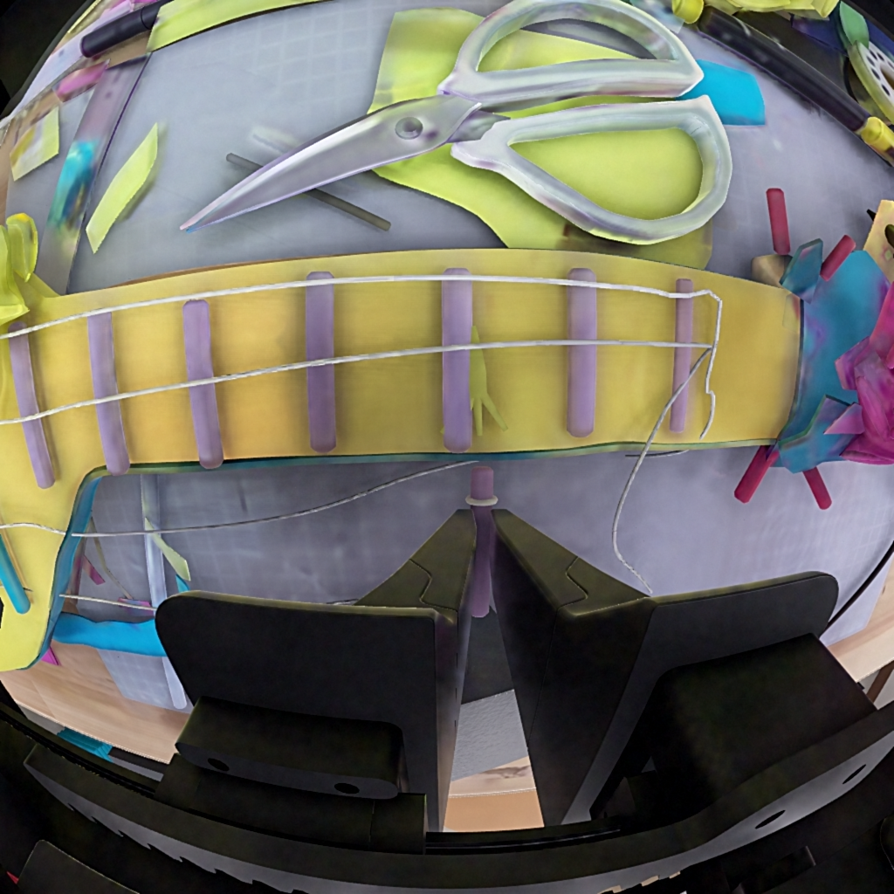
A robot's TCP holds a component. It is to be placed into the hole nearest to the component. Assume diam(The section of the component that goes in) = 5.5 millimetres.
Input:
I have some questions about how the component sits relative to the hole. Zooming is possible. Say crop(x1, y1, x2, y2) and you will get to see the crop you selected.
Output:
crop(360, 470, 590, 700)
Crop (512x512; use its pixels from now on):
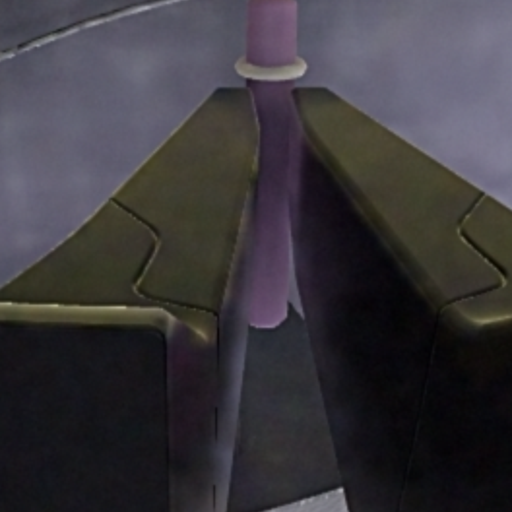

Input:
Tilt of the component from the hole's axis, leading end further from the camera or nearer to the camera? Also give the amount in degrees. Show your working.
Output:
If it were straight, the component would be seen about 53° from end-on
It's seen about 61° from end-on
Its tail end leans 61 - 53 = 8° further from the camera, so its leading end points nearer to the camera
Answer: 8° nearer

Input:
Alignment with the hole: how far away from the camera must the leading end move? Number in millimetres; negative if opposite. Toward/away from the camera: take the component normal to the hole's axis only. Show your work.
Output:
Leading end at [263, 319], hole at [222, 436]
Gap along the axis ≈ 17.8 mm
Pushed straight in, it lands at [257, 424]
Its miss has a component of 12.6 px further from the camera
Scale that way ≈ 5.13 px/mm
Offset = 12.6 / 5.13 = 2.5 mm
Answer: -2.5
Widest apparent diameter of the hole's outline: 66 px
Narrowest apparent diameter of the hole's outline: 44 px
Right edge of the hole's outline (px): [255, 437]
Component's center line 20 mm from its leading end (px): [268, 167]
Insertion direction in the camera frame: [-0.01, 0.97, 0.26]
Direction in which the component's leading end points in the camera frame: [0.00, 0.99, 0.13]
